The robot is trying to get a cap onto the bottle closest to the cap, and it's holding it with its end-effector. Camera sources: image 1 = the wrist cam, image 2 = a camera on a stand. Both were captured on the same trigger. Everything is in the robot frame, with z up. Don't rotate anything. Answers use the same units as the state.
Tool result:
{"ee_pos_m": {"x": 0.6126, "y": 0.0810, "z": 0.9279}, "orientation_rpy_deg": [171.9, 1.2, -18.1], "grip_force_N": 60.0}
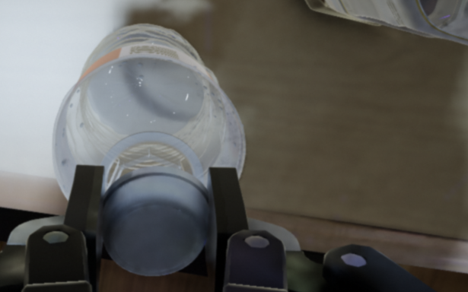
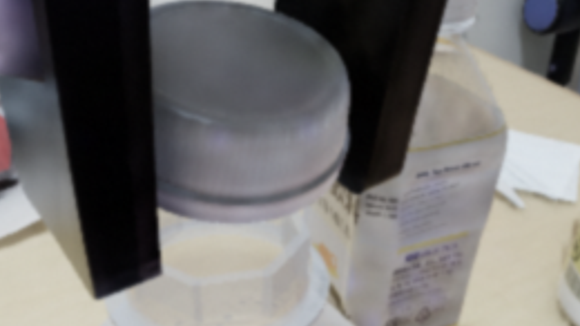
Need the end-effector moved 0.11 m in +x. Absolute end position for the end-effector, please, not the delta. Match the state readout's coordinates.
{"x": 0.7226, "y": 0.0810, "z": 0.9279}
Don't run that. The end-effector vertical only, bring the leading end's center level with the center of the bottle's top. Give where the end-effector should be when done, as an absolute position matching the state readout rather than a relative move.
{"x": 0.6126, "y": 0.0810, "z": 0.9161}
